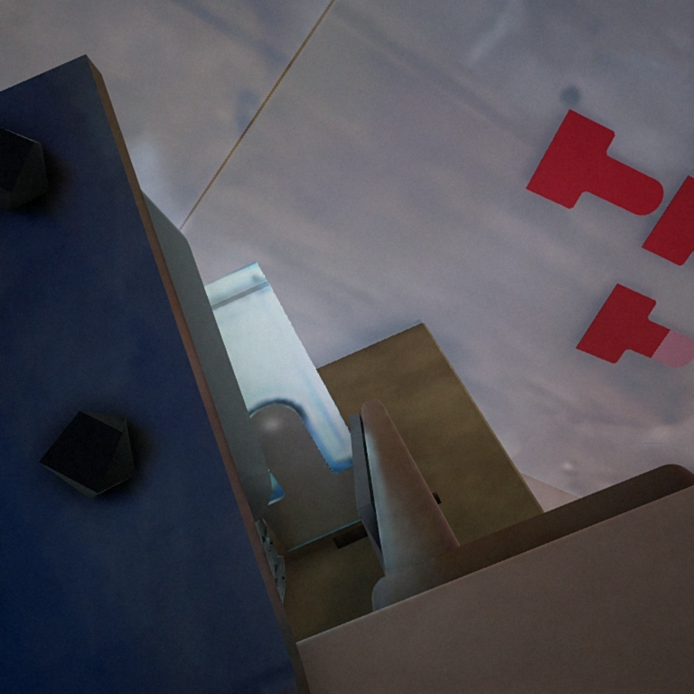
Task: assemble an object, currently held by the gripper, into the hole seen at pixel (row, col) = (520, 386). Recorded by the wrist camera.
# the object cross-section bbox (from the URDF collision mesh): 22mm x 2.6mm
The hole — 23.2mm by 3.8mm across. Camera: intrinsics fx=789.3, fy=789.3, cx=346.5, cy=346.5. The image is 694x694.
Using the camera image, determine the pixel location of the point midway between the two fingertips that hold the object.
(318,494)
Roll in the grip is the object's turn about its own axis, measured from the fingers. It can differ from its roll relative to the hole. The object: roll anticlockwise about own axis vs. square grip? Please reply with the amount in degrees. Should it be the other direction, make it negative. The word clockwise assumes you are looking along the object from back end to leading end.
+1
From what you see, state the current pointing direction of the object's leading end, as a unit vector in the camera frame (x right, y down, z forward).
[0.33, 0.68, 0.65]
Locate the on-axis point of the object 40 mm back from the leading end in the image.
(256,398)
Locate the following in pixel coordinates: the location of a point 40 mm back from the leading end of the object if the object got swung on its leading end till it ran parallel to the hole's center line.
(250,369)
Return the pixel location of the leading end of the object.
(338,527)
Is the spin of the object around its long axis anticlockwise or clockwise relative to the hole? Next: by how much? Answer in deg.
clockwise, 1°
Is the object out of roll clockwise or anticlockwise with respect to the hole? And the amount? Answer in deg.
clockwise, 1°
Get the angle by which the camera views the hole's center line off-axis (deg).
50°
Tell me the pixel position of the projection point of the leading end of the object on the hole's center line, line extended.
(380,510)
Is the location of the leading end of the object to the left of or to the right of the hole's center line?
left
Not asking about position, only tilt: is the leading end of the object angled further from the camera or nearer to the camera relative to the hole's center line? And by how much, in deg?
further, 13°
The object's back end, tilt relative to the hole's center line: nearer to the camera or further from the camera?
nearer
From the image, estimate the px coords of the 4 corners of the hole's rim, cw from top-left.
(332,538), (436,491), (441,502), (335,550)
